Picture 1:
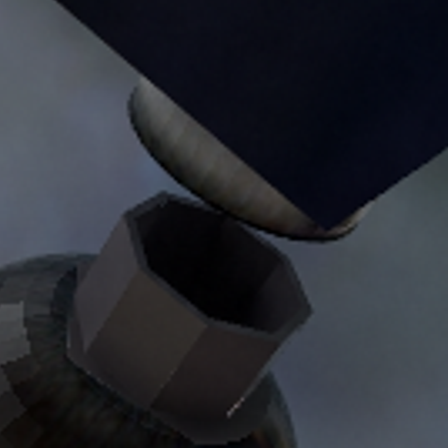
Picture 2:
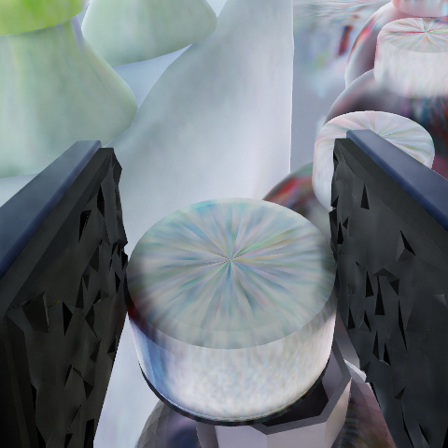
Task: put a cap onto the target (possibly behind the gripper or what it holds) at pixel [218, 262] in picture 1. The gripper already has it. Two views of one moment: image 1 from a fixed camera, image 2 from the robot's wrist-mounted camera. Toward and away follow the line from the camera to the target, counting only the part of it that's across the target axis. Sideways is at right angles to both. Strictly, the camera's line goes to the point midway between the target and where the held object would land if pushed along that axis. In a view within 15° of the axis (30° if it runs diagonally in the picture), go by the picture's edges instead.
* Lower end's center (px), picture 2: [233, 337]
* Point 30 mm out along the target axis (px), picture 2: [278, 245]
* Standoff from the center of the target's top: 11.6 mm
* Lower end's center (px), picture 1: [245, 153]
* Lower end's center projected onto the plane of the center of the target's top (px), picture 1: [200, 222]
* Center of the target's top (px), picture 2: [276, 367]
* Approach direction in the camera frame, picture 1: [-0.41, 0.74, 0.53]

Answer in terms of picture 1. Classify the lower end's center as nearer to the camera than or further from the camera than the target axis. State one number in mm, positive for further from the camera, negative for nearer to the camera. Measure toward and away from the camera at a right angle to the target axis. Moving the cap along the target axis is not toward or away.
6.0

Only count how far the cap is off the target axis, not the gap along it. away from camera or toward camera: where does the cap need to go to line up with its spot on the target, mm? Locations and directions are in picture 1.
toward camera, 6.0 mm
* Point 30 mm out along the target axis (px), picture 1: [351, 68]

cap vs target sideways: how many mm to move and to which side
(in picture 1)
4.7 mm, right

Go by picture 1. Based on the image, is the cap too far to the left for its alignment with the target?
Yes
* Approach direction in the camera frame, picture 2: [0.04, 0.76, 0.65]
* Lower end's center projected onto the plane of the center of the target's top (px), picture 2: [236, 379]
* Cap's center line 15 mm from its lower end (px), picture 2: [230, 275]
